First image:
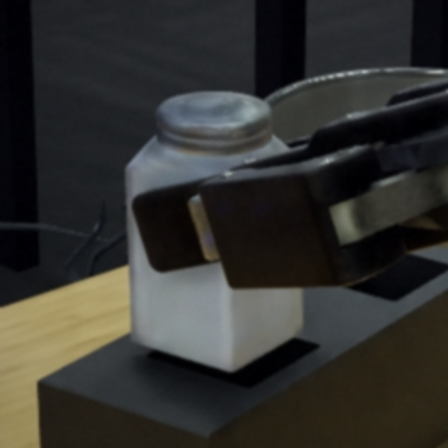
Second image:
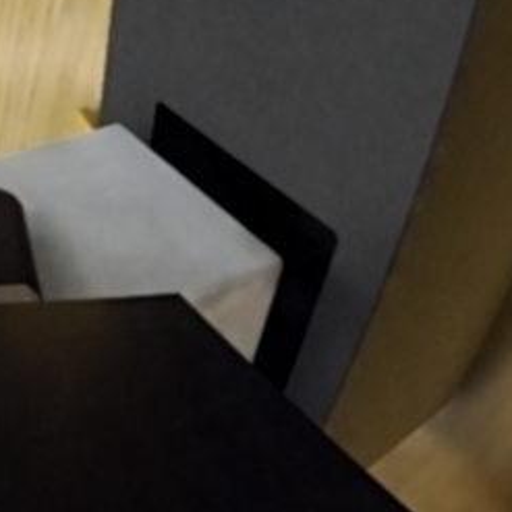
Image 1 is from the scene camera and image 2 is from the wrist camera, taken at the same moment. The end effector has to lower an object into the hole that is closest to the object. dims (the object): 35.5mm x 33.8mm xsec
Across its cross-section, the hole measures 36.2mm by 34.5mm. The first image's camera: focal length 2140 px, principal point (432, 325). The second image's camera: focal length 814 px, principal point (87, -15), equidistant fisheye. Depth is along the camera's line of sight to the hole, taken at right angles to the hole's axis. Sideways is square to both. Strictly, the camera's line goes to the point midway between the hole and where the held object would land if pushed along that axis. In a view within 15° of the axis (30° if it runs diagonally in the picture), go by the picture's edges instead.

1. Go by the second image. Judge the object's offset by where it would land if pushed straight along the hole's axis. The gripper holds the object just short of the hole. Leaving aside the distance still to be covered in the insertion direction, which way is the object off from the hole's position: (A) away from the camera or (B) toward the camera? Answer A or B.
A
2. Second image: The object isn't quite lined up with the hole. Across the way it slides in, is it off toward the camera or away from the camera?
away
